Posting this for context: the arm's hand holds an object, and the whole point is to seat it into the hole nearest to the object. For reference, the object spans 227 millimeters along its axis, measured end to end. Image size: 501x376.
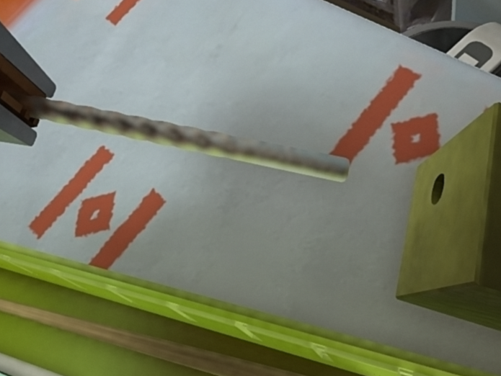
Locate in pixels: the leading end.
[347, 170]
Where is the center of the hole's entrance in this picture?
[437, 188]
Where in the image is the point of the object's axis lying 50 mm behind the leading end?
[143, 128]
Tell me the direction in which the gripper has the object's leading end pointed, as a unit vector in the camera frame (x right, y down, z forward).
[0.97, 0.19, -0.12]
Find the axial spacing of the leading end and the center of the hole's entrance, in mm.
20.3 mm
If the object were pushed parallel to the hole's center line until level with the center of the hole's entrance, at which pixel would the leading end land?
[433, 195]
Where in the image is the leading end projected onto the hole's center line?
[350, 163]
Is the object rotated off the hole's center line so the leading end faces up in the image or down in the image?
up
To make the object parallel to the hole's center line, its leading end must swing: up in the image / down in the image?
down
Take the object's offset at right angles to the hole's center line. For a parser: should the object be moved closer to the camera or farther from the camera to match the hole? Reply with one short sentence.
It should be moved closer to the camera.
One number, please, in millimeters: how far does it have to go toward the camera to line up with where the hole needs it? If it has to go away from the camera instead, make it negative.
+1.5 mm
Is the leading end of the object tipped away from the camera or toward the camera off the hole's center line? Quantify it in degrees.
toward, 2°
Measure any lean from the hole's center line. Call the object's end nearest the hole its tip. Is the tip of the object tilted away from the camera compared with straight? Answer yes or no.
no
